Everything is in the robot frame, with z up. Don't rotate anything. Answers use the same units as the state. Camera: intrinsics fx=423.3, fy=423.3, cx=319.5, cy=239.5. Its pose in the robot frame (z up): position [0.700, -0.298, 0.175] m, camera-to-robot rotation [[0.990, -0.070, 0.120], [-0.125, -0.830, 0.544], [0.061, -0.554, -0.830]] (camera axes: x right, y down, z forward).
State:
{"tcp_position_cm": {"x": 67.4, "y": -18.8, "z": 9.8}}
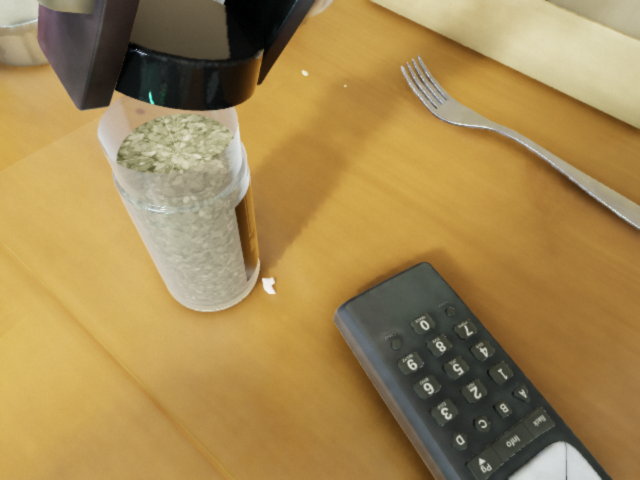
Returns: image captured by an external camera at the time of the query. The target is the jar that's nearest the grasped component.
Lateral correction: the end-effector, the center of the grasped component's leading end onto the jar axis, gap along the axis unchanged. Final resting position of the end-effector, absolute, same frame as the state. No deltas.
{"x": 67.0, "y": -19.5, "z": 9.8}

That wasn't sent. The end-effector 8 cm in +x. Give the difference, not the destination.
{"x": 8.0, "y": 0.0, "z": 0.0}
